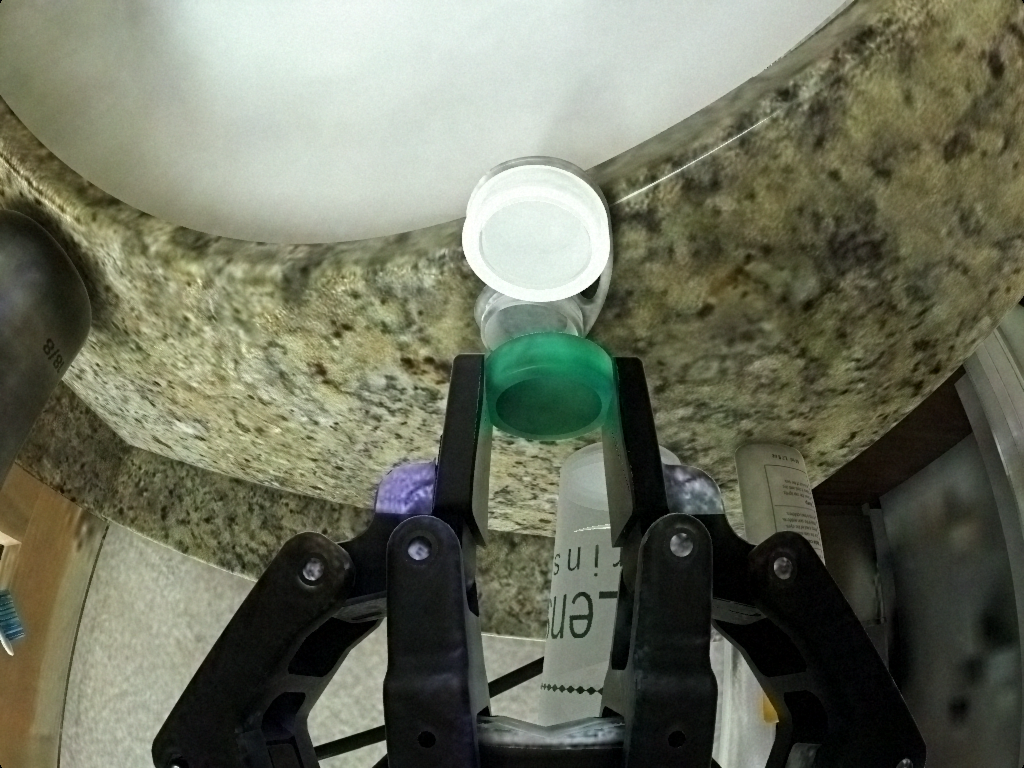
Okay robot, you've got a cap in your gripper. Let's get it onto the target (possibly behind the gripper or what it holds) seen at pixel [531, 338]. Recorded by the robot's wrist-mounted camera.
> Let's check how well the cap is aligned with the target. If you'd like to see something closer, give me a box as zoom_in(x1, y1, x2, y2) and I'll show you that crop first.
zoom_in(390, 190, 690, 490)
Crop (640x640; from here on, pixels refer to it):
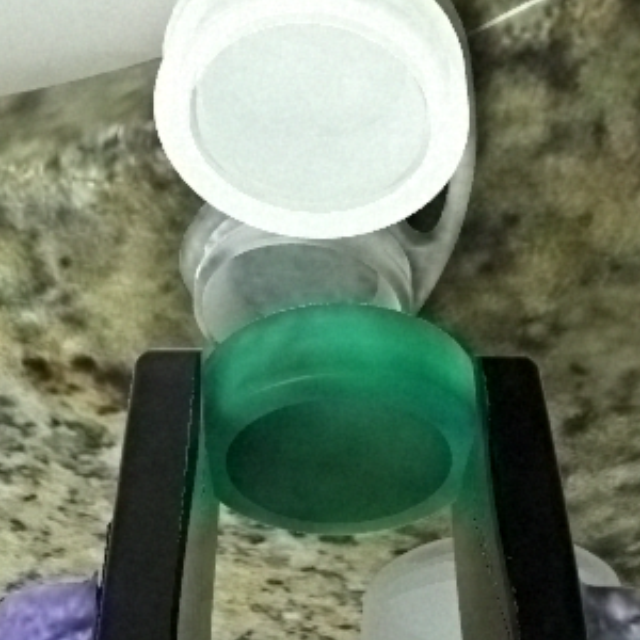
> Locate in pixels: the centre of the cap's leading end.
(337, 397)
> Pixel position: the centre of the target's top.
(301, 317)
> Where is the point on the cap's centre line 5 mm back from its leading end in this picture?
(338, 434)
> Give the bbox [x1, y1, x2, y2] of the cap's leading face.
[196, 301, 478, 473]
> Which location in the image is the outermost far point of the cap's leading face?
(327, 473)
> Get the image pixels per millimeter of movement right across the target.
8.2
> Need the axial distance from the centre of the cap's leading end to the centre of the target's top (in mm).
14.4 mm
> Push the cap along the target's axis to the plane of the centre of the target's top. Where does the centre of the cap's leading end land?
(345, 300)
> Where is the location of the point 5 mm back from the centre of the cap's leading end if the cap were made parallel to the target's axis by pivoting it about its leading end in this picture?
(334, 435)
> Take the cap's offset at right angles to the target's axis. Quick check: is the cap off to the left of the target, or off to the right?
It's off to the right.
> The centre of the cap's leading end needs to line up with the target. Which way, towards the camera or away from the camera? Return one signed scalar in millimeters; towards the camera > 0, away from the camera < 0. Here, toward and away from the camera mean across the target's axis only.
-3.8
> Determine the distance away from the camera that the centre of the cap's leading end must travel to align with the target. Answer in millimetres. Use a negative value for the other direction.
+3.8
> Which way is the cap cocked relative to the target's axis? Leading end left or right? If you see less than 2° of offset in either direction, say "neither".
Left
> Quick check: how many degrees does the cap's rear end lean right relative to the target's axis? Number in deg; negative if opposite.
+5
